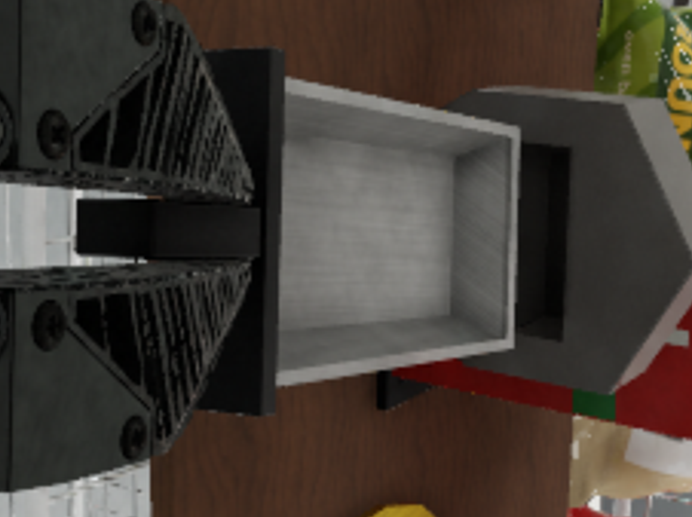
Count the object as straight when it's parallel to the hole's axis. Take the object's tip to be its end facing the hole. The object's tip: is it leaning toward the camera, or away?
away
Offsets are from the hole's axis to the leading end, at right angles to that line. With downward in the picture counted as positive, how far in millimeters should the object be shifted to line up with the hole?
+6.1 mm
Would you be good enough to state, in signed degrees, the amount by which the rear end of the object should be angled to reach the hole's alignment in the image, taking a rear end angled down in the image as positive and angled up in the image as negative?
+9°
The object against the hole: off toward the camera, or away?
toward the camera
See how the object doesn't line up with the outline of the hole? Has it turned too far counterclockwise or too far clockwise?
counterclockwise
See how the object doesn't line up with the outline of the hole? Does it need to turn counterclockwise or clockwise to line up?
clockwise
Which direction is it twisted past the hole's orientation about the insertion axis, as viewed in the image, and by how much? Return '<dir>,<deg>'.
counterclockwise,6
